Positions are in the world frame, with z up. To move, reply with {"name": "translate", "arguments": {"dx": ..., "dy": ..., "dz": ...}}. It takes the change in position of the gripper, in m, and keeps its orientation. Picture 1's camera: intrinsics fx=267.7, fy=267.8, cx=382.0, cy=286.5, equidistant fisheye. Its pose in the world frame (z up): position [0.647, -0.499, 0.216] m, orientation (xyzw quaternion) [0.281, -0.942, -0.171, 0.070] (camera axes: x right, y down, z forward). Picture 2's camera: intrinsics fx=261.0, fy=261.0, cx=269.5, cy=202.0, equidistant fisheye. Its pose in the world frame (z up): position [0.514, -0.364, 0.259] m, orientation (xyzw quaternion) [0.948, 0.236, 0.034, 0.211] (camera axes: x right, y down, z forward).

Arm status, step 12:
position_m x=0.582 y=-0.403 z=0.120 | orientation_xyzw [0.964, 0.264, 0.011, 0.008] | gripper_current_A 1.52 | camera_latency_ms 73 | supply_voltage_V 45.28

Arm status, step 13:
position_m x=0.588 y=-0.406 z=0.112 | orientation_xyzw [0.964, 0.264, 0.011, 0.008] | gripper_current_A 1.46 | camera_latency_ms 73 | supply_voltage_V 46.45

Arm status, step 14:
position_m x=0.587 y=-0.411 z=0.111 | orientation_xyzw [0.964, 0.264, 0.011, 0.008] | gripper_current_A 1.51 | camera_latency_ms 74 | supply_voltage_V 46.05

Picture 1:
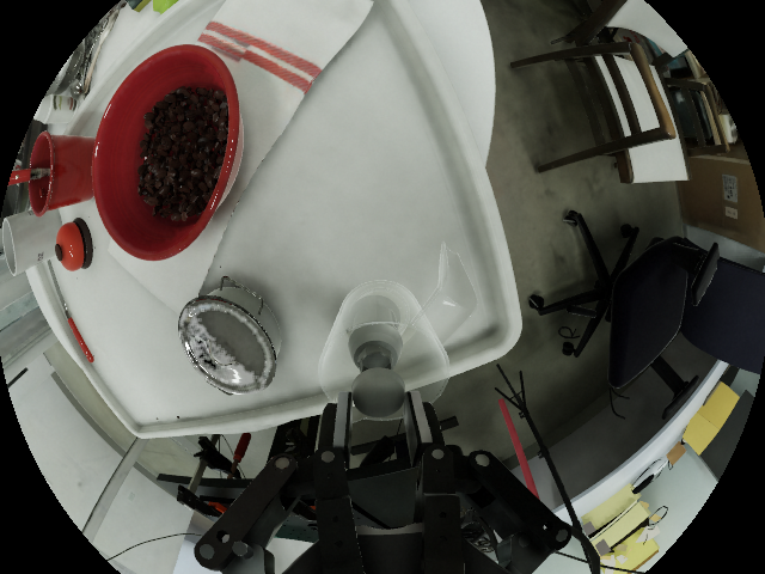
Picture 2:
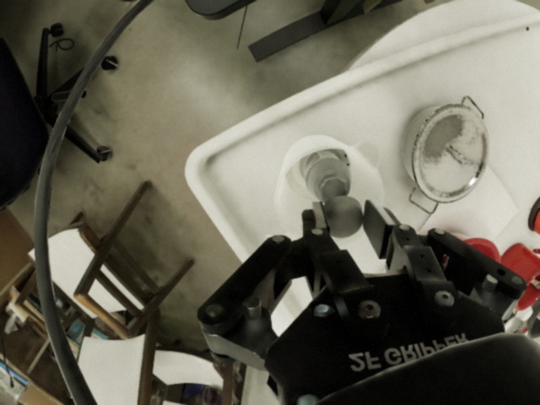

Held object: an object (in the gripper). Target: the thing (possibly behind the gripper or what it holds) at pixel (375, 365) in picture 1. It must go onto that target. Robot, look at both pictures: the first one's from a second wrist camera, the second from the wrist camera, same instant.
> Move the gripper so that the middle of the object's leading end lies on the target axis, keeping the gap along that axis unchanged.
{"name": "translate", "arguments": {"dx": -0.002, "dy": 0.005, "dz": 0.000}}
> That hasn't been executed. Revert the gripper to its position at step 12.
{"name": "translate", "arguments": {"dx": -0.005, "dy": 0.008, "dz": 0.009}}
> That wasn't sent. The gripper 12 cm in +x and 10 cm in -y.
{"name": "translate", "arguments": {"dx": 0.120, "dy": -0.100, "dz": 0.000}}
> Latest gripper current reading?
1.51 A
